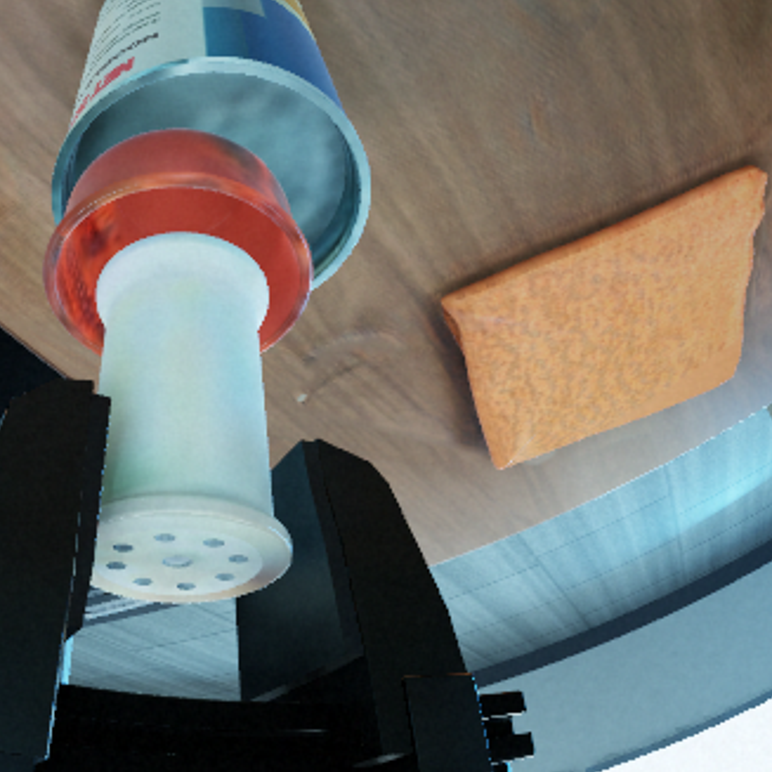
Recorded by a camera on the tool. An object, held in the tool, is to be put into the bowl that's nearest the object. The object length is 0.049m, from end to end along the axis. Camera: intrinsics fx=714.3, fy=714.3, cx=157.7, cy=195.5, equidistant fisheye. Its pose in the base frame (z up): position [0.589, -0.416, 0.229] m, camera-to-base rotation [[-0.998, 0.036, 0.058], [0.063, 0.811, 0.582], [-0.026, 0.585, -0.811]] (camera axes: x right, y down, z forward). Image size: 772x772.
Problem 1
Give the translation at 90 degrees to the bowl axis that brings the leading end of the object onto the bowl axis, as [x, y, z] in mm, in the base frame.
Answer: [0.8, -0.2, 0.0]

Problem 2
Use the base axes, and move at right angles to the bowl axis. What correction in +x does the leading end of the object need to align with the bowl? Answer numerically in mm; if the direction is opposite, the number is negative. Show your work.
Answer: Move right ≈ -0.8 mm, along [-1.00, 0.05, 0.00]
Move away from the camera ≈ -0.1 mm, along [0.05, 1.00, 0.00]
x: -0.8 × -1.0 + -0.1 × 0.05 = 0.8 mm
Answer: 0.8

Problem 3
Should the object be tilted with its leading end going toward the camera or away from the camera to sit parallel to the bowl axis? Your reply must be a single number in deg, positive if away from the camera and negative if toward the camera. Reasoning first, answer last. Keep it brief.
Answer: If it were straight, the object would be seen about 44° from end-on
It's seen about 45° from end-on
Its rear end leans 45 - 44 = 1° away from the camera, so its leading end points toward the camera
Answer: 1

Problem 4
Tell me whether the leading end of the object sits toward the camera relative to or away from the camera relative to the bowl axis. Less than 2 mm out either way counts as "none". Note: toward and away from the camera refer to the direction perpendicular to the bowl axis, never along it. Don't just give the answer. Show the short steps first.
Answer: Leading end at (182, 297), bowl at (177, 289)
Gap along the axis ≈ 1.8 mm
Pushed straight in, it lands at (182, 290)
Its miss has a component of 0.5 px away from the camera
Scale that way ≈ 4.2 px/mm
Offset = 0.5 / 4.2 = 0.1 mm
Answer: none
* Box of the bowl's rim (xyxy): [55, 189, 300, 368]
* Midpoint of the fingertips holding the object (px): (177, 451)
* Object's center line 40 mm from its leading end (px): (178, 505)
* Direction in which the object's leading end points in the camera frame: [0.04, -0.60, 0.80]
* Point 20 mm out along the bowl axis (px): (176, 379)
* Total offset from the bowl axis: 0.8 mm
